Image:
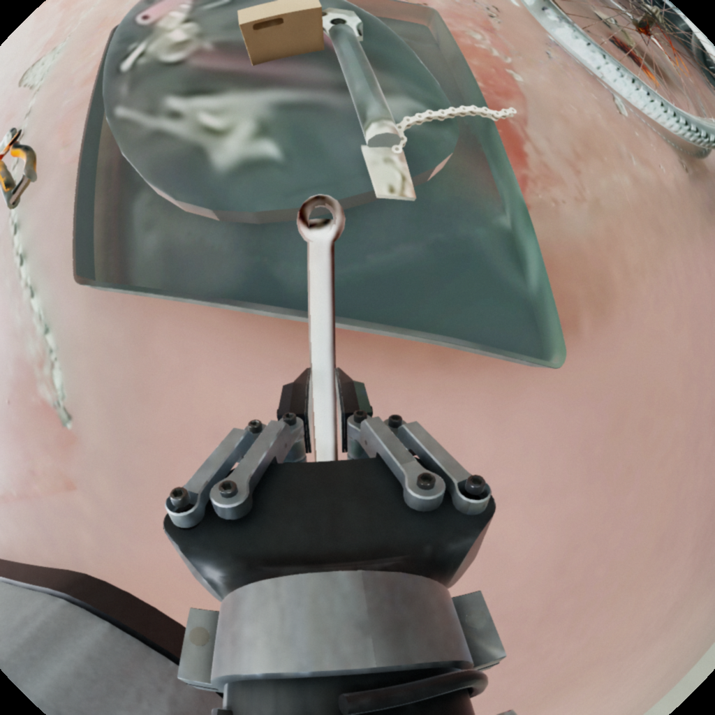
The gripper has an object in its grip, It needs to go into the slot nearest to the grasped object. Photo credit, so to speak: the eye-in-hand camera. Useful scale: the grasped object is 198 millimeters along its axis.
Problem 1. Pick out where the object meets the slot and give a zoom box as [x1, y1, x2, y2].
[70, 0, 500, 430]
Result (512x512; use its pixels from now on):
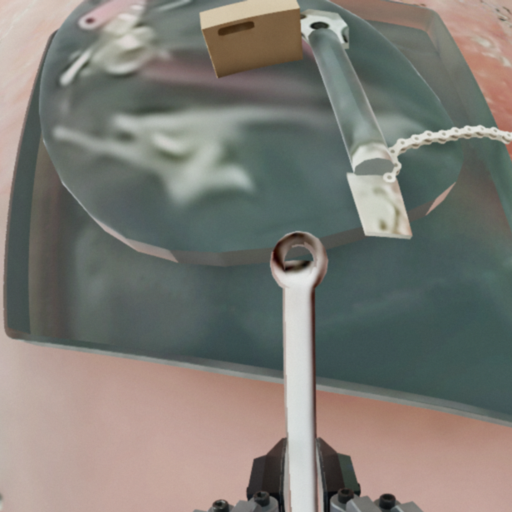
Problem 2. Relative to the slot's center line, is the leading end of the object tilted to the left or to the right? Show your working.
Leading end at (298, 230)
50 mm back along its center line: (298, 337)
If it were straight, that would be at (323, 332)
The difference has a component of 26.3 px to the left
At about 2.27 px/mm, that's 26.3 / 2.27 = 11.6 mm
Its back end leans asin(11.6 / 50) = 13° that way, so its leading end points to the right
So: right
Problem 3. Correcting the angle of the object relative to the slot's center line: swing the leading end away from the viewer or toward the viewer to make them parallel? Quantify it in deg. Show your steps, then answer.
If it were straight, the object would be seen about 63° from end-on
It's seen about 74° from end-on
Its back end leans 74 - 63 = 11° away from the viewer, so its leading end points toward the viewer
So: 11° away
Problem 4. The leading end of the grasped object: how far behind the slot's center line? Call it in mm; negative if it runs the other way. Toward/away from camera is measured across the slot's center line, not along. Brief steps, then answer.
Leading end at (298, 230), slot at (236, 28)
Gap along the axis ≈ 202.2 mm
Pushed straight in, it lands at (243, 12)
Its miss has a component of 13.3 px toward the viewer
Scale that way ≈ 1.0 px/mm
Offset = 13.3 / 1.0 = 13.3 mm
So: -13.3
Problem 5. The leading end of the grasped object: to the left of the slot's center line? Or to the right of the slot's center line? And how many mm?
7.6 mm right
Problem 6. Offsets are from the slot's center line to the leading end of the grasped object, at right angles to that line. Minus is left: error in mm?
7.6 mm
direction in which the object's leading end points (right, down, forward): [0.00, -0.97, -0.23]
